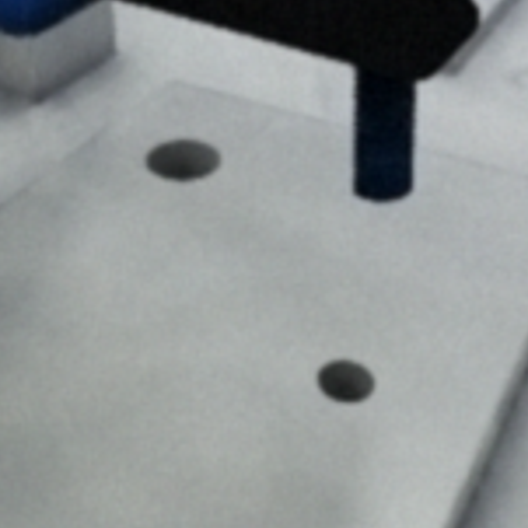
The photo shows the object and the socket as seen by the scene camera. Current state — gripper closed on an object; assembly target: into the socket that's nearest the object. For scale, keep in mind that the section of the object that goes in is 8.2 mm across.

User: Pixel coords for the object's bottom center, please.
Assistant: (382, 190)

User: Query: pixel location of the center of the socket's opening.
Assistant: (346, 380)

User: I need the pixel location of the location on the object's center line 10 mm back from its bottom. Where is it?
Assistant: (384, 123)

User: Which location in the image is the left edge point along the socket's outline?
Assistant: (318, 376)

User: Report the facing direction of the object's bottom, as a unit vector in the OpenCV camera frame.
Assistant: [0.08, 0.90, 0.43]

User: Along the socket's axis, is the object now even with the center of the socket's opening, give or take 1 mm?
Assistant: No

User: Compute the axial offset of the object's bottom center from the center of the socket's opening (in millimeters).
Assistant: 35.3

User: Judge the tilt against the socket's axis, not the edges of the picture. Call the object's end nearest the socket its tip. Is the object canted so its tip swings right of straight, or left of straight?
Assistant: Right

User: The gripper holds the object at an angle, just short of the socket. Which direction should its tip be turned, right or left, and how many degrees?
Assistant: Left, 5 degrees

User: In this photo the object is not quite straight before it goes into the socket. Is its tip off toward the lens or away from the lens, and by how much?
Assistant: Toward the lens, 9°

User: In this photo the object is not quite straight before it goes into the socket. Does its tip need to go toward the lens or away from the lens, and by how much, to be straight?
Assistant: Away from the lens, 9°

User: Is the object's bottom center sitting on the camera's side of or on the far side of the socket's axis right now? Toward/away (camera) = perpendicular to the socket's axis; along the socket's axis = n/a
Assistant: Far side

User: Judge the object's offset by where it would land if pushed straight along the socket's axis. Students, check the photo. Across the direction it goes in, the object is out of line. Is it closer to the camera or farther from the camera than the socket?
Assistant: Farther
